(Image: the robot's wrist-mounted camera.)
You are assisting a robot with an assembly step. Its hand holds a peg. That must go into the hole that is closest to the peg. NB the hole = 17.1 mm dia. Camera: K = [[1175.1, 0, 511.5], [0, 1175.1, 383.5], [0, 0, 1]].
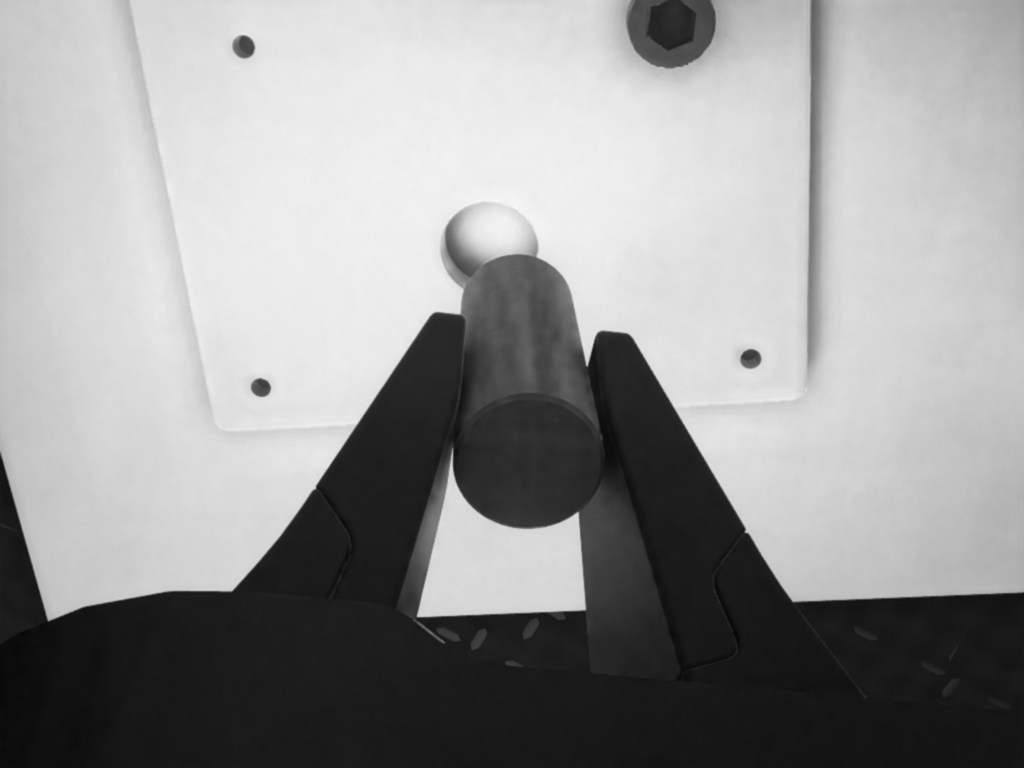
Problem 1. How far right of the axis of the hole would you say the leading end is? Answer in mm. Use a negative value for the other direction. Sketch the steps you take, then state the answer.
Leading end at (516, 307), hole at (489, 249)
Gap along the axis ≈ 39.2 mm
Pushed straight in, it lands at (528, 233)
Its miss has a component of 35.1 px right
Scale that way ≈ 5.72 px/mm
Offset = 35.1 / 5.72 = 6.1 mm
So: 6.1
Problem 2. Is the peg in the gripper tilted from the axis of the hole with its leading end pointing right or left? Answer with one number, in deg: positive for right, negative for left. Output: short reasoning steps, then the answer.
Leading end at (516, 307)
30 mm back along its center line: (523, 391)
If it were straight, that would be at (503, 389)
The difference has a component of 19.7 px right
At about 8.32 px/mm, that's 19.7 / 8.32 = 2.4 mm
Its rear end leans asin(2.4 / 30) = 5° that way, so its leading end points left
So: -5
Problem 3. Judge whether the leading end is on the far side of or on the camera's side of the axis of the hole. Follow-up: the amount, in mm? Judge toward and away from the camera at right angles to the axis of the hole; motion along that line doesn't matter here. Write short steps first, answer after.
Leading end at (516, 307), hole at (489, 249)
Gap along the axis ≈ 39.2 mm
Pushed straight in, it lands at (528, 233)
Its miss has a component of 24.4 px towards the camera
Scale that way ≈ 5.53 px/mm
Offset = 24.4 / 5.53 = 4.4 mm
So: camera's side, 4.4 mm
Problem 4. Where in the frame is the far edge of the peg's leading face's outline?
(505, 358)
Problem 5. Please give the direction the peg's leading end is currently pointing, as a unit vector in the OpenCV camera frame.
[-0.02, -0.40, 0.92]
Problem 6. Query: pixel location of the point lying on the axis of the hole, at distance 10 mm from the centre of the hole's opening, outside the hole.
(484, 266)
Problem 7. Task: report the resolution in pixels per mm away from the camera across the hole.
5.5
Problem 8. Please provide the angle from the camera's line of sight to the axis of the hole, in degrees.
17°
